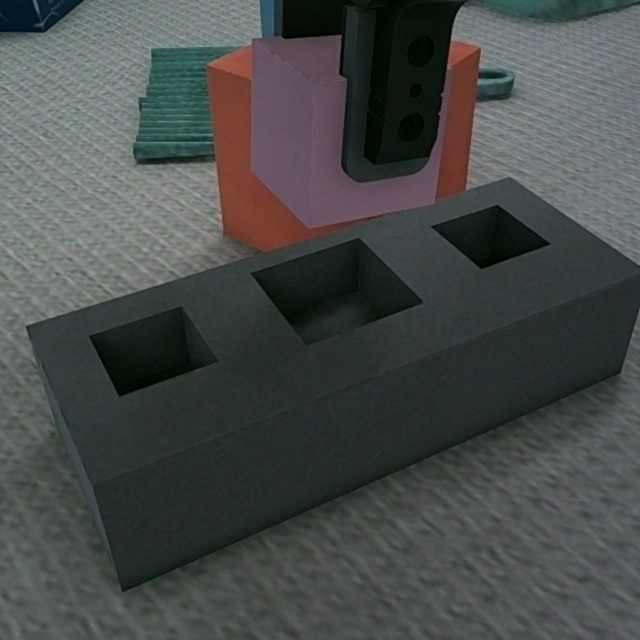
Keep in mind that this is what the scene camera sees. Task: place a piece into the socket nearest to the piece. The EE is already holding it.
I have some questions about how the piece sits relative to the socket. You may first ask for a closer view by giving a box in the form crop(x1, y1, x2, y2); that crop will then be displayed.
crop(150, 120, 540, 510)
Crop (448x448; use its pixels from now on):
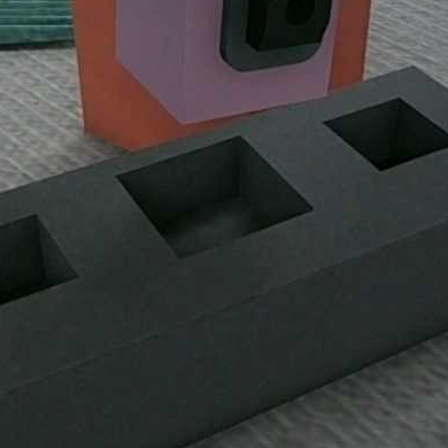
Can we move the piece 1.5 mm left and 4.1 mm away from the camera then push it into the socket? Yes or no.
No. Swing the piece's tail end 3.5° left and 5.2° toward the camera, pivoting on its lower end. Then make that move, and slide it straight in.
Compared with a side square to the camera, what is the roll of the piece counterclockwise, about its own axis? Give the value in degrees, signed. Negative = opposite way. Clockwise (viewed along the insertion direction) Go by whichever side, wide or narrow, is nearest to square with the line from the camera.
29.5
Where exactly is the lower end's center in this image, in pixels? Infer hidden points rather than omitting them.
(219, 76)
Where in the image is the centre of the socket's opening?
(212, 192)
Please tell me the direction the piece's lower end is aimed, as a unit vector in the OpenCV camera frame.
[-0.05, 0.83, 0.56]
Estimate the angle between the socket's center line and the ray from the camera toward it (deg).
53.1°
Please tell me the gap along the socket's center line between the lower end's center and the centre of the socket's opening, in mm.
34.9 mm
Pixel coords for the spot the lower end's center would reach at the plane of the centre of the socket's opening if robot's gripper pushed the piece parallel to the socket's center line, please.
(218, 202)
